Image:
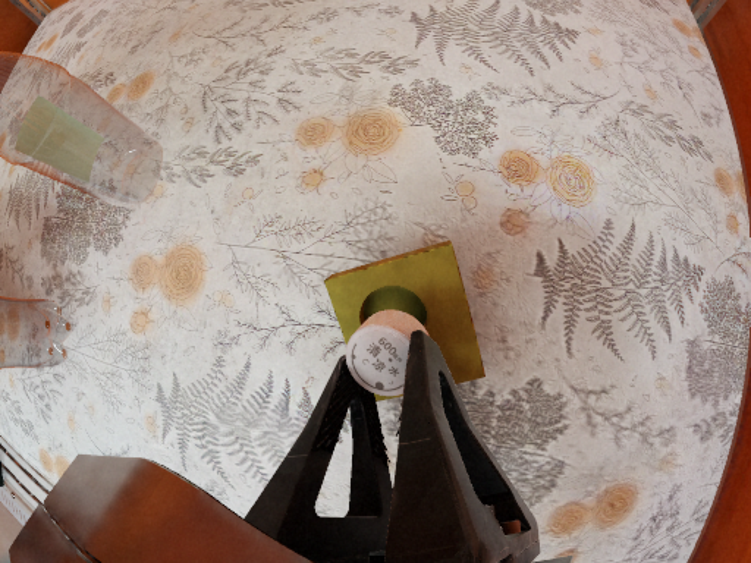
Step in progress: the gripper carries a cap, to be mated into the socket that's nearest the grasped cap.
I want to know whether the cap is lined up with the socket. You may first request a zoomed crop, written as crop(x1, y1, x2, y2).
crop(350, 250, 500, 400)
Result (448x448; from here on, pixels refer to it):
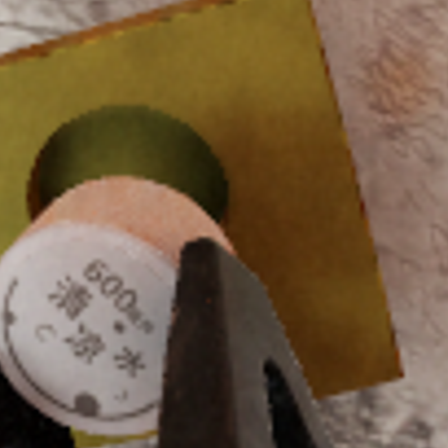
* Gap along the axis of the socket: 22.6 mm
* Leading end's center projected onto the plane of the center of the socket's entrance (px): (147, 225)
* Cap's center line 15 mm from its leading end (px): (92, 335)
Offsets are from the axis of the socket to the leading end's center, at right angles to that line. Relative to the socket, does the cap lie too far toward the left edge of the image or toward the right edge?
It lies too far toward the right edge.
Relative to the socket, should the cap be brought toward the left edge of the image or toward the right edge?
It should be brought toward the left edge.
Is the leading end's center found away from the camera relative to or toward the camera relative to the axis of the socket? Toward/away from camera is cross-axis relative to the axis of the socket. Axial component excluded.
Away
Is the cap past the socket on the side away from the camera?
Yes
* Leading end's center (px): (132, 284)
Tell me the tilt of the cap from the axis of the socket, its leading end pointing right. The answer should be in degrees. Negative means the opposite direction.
12
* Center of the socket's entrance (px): (126, 203)
